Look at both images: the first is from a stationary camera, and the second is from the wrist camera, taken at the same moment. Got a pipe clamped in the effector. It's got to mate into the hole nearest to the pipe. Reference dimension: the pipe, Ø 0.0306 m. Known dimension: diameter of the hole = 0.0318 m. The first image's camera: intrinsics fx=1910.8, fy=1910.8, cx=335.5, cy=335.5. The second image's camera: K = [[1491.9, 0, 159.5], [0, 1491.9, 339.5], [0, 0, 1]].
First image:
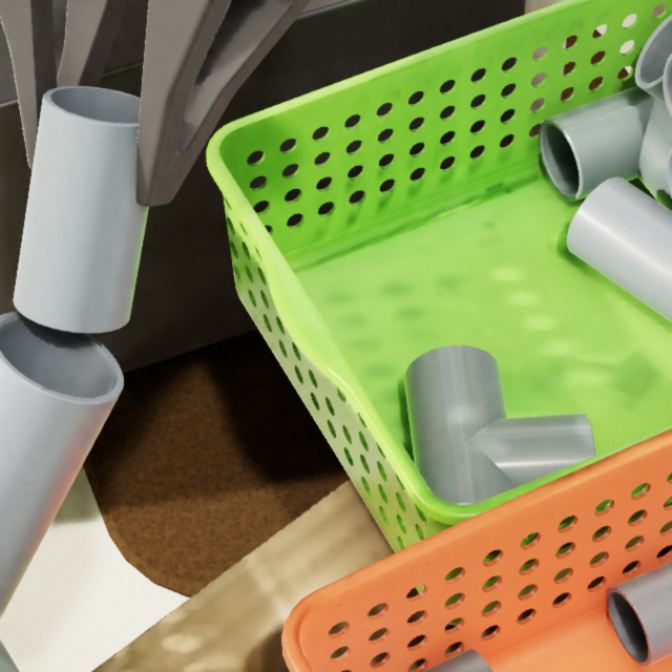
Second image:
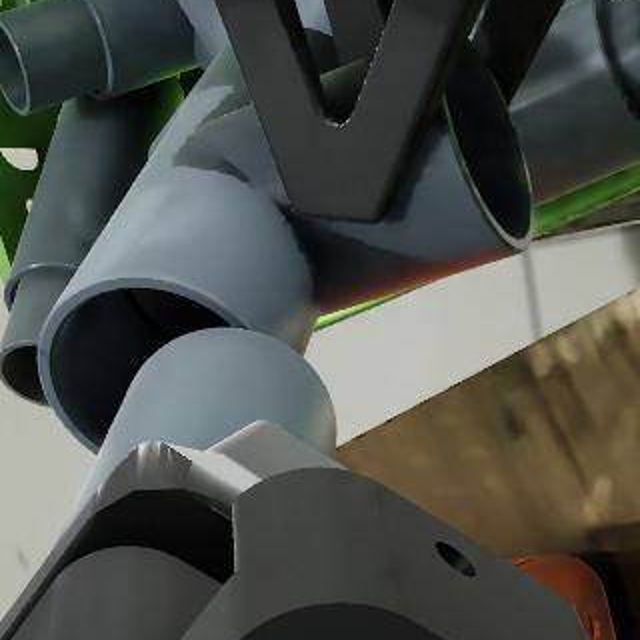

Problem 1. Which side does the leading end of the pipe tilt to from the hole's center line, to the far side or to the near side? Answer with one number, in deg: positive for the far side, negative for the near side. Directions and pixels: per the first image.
-5
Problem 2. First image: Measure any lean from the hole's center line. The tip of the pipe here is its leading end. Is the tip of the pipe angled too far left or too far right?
Too far right
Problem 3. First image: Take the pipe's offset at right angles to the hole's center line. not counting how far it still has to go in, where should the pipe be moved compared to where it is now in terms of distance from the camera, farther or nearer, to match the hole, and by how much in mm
nearer, 13 mm
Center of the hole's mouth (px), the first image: (57, 355)
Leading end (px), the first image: (71, 309)
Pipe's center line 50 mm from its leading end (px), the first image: (100, 129)
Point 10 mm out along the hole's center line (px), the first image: (72, 325)
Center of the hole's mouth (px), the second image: (156, 384)
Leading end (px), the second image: (229, 428)
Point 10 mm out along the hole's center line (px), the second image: (136, 424)
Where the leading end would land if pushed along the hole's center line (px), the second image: (241, 399)
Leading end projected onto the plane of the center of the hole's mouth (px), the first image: (61, 330)
